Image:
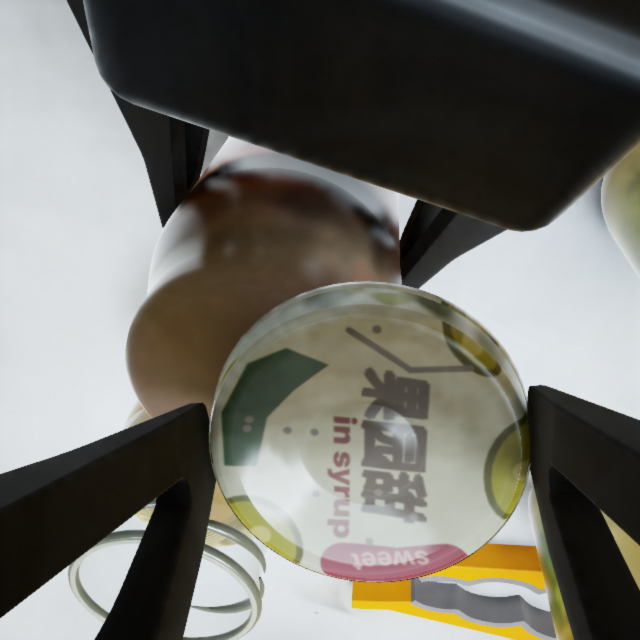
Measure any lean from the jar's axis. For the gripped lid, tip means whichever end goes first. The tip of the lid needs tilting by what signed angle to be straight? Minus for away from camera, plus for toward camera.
+14°
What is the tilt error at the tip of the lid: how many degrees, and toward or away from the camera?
14° away from the camera
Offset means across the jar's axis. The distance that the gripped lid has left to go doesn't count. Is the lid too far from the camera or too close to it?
Too close to the camera, by 4 mm.
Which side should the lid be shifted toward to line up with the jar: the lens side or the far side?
the far side
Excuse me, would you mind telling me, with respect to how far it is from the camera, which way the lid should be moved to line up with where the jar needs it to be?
Farther from the camera
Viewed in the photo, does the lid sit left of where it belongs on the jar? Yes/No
No
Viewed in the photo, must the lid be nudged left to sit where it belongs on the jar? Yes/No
Yes
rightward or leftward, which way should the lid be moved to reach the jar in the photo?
leftward
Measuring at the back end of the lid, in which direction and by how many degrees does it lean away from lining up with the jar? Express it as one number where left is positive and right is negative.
+2°
